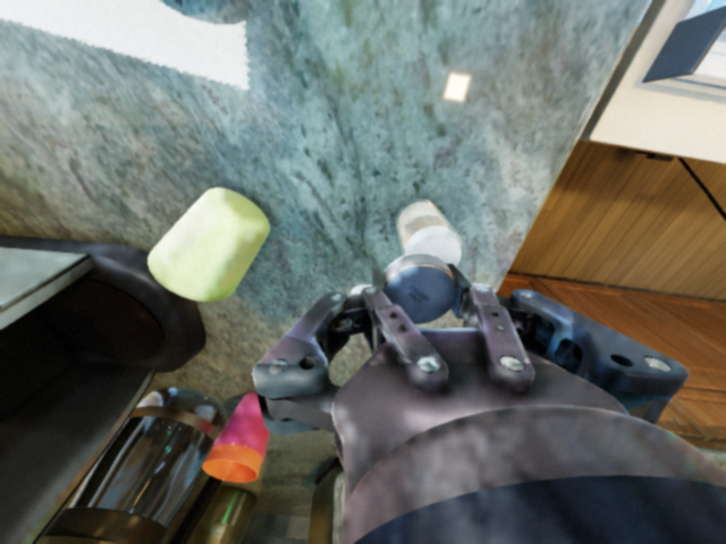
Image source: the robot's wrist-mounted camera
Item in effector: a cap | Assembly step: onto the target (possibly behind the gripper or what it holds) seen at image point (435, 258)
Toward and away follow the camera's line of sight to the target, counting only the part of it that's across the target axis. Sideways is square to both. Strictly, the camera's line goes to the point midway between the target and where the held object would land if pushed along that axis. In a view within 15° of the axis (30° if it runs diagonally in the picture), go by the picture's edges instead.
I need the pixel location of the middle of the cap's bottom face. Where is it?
[415, 283]

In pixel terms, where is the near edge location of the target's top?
[427, 234]

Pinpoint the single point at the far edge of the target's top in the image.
[442, 279]

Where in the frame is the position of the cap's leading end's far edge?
[426, 309]

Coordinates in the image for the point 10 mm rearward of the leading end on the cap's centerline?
[418, 292]

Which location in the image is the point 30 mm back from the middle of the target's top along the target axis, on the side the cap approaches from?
[446, 281]

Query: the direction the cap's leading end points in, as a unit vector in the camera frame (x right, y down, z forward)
[0.03, -0.49, 0.87]

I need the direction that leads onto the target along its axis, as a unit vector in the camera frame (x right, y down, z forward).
[0.04, -0.52, 0.85]

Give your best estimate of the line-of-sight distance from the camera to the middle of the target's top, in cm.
17.8 cm

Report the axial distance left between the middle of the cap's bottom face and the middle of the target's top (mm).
22.6

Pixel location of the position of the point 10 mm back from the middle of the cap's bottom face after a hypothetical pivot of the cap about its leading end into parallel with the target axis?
[418, 293]

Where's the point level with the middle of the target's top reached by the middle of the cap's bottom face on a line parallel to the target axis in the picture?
[410, 266]

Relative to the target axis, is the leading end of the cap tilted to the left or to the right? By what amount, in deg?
1 deg left
